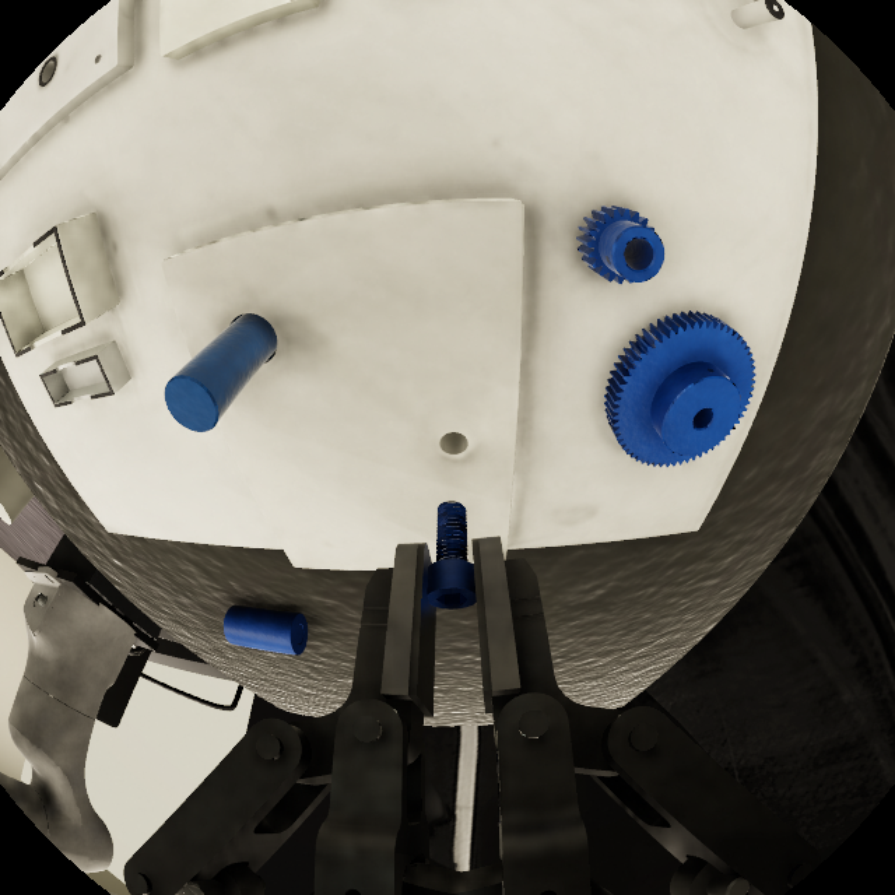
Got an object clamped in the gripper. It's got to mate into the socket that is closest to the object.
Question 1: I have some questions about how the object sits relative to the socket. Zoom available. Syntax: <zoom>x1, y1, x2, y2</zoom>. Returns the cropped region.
<zoom>300, 420, 550, 670</zoom>
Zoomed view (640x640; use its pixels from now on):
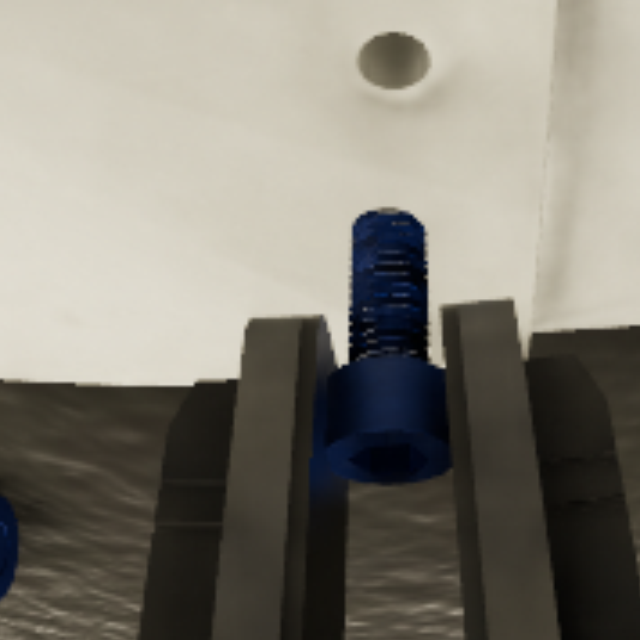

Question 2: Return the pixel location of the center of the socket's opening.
(393, 62)

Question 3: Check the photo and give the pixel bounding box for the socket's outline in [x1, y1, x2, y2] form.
[358, 34, 429, 89]

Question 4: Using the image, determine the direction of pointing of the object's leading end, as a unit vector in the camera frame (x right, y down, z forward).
[0.00, -0.68, 0.73]

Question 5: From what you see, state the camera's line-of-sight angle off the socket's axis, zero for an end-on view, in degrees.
39 degrees

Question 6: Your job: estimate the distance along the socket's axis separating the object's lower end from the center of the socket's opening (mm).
28.9 mm

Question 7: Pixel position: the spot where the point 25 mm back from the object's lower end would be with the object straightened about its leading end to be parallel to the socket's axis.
(388, 437)

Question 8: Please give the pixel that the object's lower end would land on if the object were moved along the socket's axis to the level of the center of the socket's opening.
(389, 58)
